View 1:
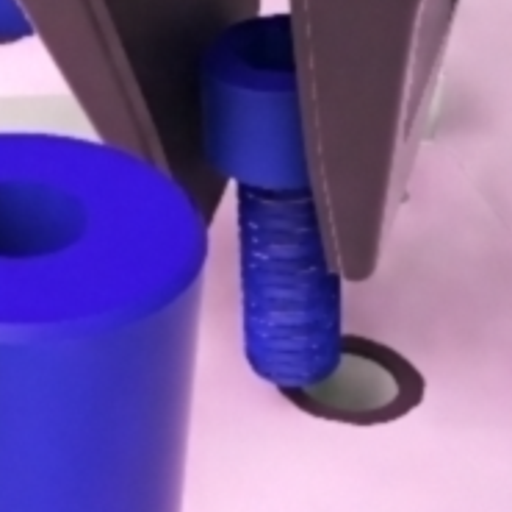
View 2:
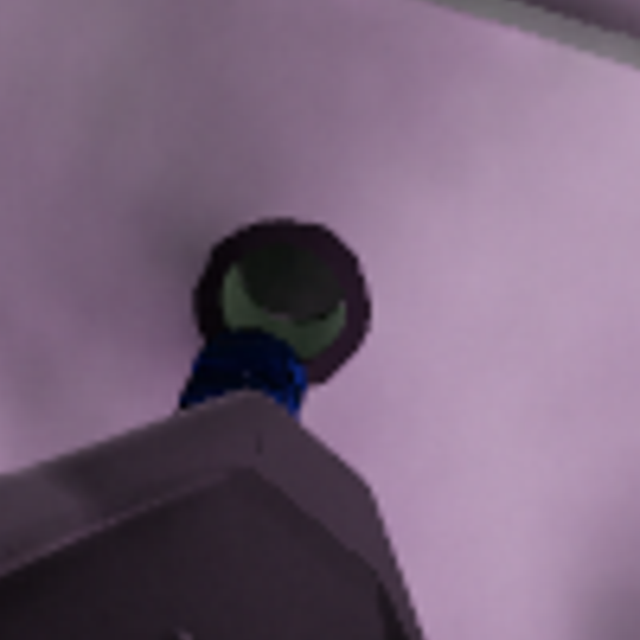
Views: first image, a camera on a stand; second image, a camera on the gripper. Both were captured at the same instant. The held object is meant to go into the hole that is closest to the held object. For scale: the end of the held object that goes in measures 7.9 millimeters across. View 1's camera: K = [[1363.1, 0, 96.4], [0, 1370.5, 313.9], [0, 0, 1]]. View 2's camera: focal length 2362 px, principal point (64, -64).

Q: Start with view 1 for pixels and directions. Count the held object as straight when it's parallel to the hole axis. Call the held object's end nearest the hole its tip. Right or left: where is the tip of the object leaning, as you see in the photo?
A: right
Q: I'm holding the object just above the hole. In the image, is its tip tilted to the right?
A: Yes
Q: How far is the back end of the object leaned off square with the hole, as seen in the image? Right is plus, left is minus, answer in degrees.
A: -7°
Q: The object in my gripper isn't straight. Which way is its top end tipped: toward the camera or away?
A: Toward the camera.
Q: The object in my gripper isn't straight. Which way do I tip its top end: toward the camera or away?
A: Away from the camera.
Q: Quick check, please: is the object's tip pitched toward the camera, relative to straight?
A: No
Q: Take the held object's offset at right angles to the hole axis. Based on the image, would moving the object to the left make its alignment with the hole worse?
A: Yes
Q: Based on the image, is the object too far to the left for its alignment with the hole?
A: Yes
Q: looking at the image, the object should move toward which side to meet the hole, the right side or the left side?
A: the right side
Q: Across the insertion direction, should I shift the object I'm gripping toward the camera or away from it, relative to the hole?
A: I should shift it away from the camera.
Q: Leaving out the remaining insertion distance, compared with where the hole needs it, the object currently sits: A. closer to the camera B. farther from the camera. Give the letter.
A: A
